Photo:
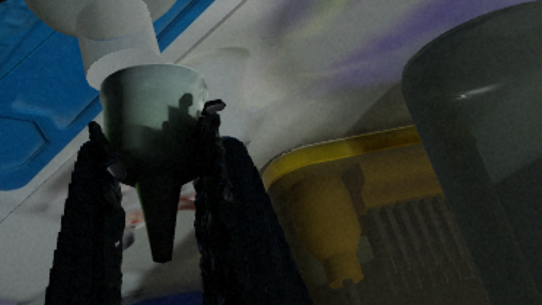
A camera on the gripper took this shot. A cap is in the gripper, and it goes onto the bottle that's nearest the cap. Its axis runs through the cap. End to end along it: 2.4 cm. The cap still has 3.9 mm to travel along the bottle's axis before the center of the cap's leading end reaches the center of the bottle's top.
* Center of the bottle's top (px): x=124, y=71
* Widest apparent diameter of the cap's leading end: 108 px
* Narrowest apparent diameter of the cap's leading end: 47 px
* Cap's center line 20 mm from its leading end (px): x=161, y=230
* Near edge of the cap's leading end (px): x=146, y=62
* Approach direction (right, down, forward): [-0.22, -0.82, 0.53]
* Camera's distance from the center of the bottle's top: 12.7 cm
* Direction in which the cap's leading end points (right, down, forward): [-0.06, -0.89, 0.45]
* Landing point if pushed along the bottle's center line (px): x=147, y=64
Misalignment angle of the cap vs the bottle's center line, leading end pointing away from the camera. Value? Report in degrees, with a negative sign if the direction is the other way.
-5
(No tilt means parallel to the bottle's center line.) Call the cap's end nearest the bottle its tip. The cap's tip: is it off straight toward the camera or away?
Toward, by 5°.
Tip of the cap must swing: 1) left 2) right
1
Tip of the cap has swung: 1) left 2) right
2
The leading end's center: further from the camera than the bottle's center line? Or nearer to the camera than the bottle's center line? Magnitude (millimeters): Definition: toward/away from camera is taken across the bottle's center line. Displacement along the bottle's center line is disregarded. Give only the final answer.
Nearer, 0.3 mm
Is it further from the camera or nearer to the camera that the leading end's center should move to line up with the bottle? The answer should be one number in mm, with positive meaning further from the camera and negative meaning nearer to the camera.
0.3
